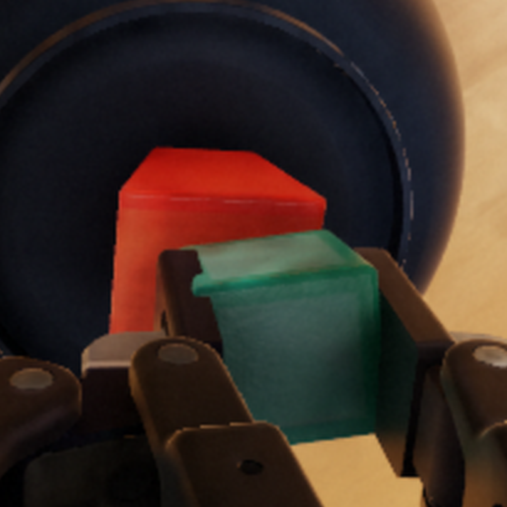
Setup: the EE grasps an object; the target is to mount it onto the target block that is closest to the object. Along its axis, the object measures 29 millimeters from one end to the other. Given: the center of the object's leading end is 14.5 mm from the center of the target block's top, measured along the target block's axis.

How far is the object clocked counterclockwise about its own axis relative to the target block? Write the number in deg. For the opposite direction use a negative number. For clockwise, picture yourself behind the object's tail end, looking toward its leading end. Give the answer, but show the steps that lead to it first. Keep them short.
Across its leading end, its midline runs from x=181, y=319 to x=335, y=299
Matched to the target block, that would run from x=180, y=306 to x=335, y=312
So it's rolled about 10° counterclockwise
=> 10
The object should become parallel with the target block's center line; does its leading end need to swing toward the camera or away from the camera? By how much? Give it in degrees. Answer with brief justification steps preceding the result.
Leading end at x=258, y=309
20 mm back along its center line: x=280, y=344
If it were straight, that would be at x=280, y=364
The difference has a component of 18.3 px toward the camera
At about 5.33 px/mm, that's 18.3 / 5.33 = 3.4 mm
Its tail end leans asin(3.4 / 20) = 10° that way, so its leading end points away from the camera
=> toward, 10 degrees
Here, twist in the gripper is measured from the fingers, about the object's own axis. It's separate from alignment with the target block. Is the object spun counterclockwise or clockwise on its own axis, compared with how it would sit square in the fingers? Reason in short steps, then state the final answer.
Across its leading end, its midline runs from x=181, y=319 to x=335, y=299
Square in the fingers, that would run from x=180, y=308 to x=335, y=310
So it's rolled about 8° counterclockwise
=> counterclockwise
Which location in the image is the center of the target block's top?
x=215, y=286
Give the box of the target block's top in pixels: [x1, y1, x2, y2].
[107, 190, 328, 374]
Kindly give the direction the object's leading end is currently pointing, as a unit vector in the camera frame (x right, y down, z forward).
[-0.07, -0.19, 0.98]
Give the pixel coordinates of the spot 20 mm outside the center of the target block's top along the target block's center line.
x=231, y=335
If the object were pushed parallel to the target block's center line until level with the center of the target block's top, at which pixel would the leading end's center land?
x=245, y=276
